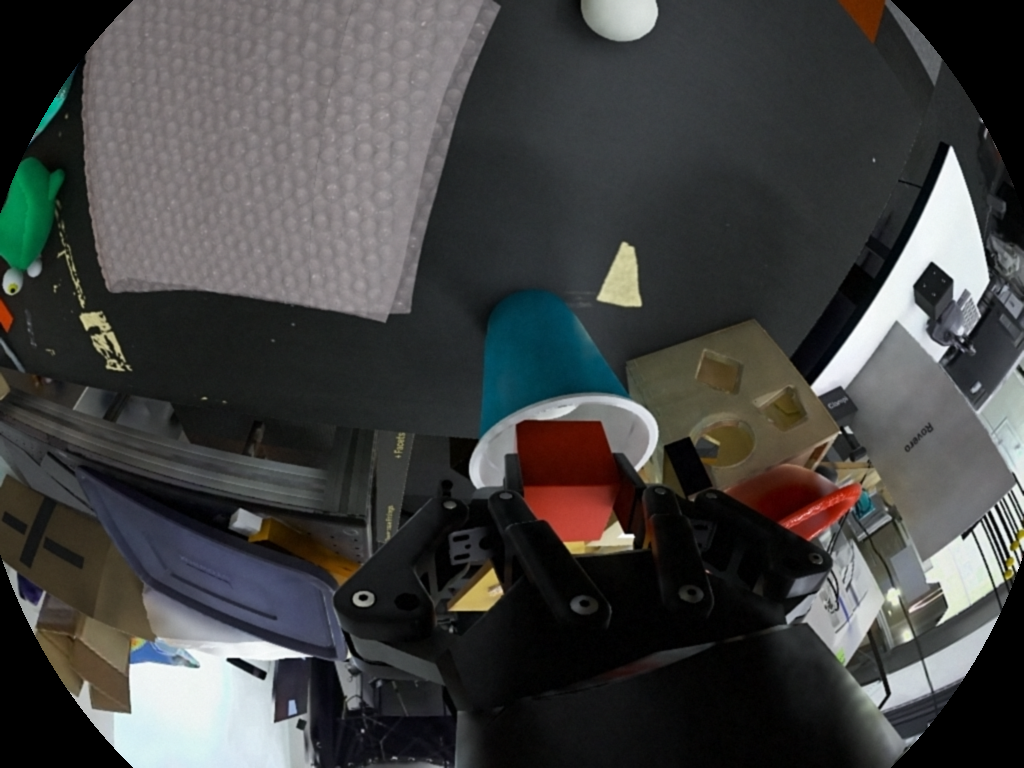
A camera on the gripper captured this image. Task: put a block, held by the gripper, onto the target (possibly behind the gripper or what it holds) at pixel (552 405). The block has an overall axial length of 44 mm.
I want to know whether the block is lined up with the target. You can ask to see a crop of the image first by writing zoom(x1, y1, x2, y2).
zoom(470, 340, 690, 560)
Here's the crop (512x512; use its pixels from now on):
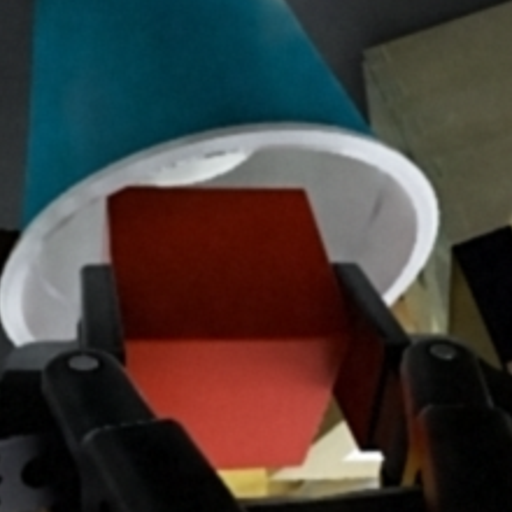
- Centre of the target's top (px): (193, 153)
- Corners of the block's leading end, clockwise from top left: (106, 183), (306, 186), (270, 322), (95, 323)
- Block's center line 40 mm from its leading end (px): (218, 397)
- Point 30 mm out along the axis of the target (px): (218, 249)
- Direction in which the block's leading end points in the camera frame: [-0.03, -0.55, 0.84]
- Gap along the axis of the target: 31 mm
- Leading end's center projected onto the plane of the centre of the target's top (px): (171, 158)
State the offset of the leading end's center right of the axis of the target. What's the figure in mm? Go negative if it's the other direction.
-6
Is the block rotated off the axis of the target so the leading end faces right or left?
Right
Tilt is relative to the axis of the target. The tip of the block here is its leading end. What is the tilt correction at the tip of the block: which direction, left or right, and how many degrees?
Left, 2.6°
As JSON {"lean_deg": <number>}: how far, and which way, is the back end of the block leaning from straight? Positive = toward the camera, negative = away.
{"lean_deg": 12.9}
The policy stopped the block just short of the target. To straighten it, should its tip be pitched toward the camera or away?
Its tip should be pitched toward the camera.
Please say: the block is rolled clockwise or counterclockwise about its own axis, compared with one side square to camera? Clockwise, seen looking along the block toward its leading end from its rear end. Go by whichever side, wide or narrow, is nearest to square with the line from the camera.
Clockwise
